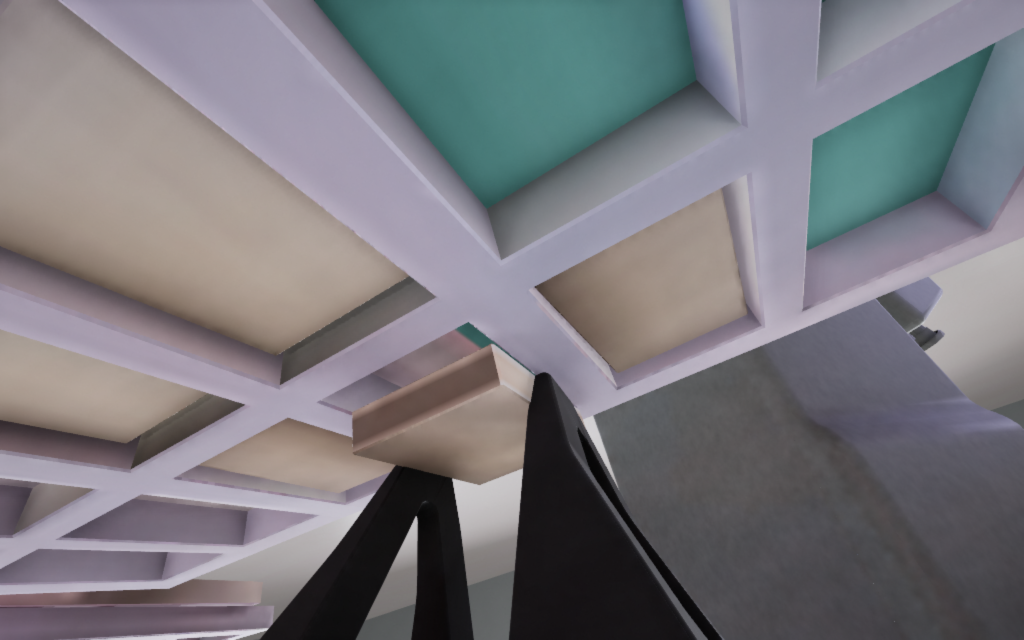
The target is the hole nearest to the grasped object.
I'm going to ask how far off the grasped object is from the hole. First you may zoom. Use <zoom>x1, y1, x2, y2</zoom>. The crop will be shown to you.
<zoom>230, 160, 710, 640</zoom>
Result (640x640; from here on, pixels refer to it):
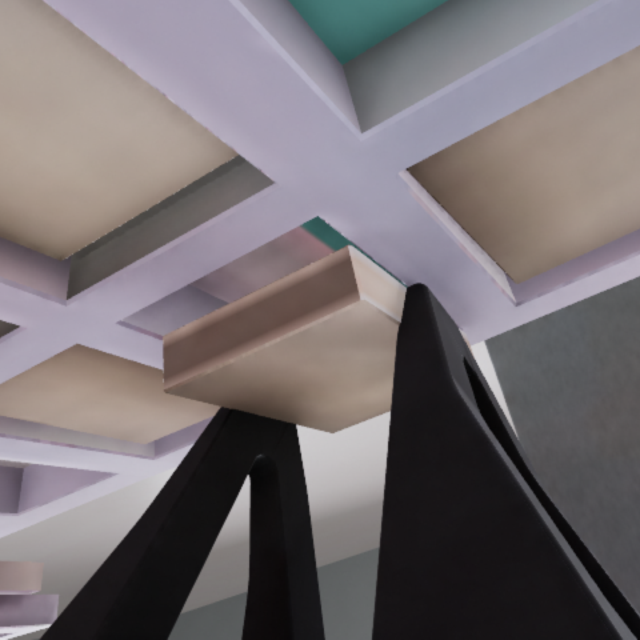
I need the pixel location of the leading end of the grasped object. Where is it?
(334, 334)
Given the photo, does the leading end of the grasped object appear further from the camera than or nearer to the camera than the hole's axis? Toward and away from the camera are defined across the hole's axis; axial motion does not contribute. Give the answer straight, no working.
Further
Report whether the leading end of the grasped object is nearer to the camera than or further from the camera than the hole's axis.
Further
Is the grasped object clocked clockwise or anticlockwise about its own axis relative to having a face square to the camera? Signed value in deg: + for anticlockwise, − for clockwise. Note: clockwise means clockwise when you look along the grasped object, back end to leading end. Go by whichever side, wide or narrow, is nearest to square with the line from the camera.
27
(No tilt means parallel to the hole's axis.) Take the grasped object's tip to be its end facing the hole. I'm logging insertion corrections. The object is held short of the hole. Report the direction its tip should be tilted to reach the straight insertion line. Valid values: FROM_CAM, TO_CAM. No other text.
FROM_CAM
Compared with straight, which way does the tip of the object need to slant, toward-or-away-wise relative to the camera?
Away from the camera
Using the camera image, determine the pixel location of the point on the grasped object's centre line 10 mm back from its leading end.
(344, 383)
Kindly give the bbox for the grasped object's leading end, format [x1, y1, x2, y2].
[160, 242, 466, 391]
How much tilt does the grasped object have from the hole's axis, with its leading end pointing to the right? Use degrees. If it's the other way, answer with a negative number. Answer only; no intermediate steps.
-1
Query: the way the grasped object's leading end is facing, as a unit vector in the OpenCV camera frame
[-0.22, -0.80, 0.56]
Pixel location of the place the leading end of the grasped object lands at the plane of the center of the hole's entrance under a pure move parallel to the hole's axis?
(333, 326)
